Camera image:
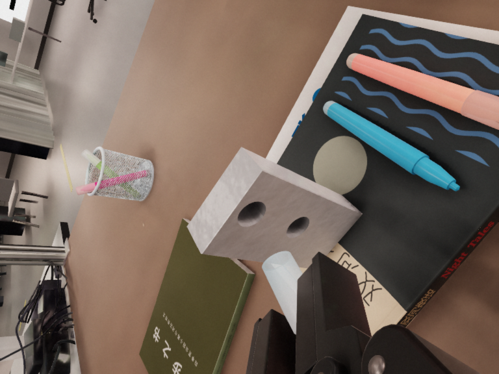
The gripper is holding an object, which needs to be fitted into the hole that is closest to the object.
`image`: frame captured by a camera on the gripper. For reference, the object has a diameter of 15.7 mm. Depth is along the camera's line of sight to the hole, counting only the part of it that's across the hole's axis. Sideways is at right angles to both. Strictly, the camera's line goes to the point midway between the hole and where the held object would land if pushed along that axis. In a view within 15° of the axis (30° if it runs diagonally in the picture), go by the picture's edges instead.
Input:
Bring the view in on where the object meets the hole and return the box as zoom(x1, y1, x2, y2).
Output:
zoom(190, 150, 360, 320)
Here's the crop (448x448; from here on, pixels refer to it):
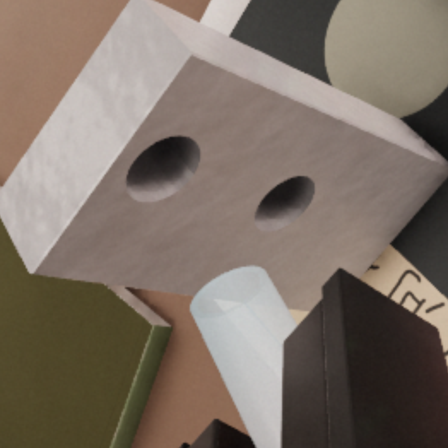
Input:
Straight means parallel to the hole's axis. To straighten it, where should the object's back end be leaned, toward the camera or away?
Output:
It should be leaned toward the camera.
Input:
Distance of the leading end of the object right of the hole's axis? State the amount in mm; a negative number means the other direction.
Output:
-4
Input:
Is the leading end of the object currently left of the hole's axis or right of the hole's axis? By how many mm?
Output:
4 mm left
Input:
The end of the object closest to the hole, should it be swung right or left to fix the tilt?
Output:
It should be swung left.
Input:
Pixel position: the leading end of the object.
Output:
(228, 292)
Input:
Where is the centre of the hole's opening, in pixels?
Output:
(163, 169)
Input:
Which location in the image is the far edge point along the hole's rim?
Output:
(178, 190)
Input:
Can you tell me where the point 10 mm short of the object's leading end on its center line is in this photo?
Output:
(254, 340)
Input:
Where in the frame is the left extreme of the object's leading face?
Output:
(192, 314)
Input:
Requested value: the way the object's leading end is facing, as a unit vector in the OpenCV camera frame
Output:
[-0.39, -0.68, 0.63]
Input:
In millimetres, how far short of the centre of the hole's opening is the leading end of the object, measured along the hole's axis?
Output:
32 mm
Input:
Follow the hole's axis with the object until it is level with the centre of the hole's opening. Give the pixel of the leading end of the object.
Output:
(147, 180)
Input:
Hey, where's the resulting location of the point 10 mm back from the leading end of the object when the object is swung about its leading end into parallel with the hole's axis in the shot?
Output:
(259, 335)
